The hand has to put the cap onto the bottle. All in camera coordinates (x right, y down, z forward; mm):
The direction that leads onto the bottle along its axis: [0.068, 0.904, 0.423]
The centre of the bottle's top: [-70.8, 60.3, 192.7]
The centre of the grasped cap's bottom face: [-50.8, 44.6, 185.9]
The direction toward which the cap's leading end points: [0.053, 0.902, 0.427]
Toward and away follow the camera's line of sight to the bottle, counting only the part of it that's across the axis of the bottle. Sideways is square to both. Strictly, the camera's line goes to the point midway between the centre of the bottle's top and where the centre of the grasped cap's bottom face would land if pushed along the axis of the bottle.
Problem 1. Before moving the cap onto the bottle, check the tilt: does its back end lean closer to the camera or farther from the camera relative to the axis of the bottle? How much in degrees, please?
1° closer
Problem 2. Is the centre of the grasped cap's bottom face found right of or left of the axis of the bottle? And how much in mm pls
19 mm right
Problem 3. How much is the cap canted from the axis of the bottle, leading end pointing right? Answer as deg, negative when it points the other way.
-1
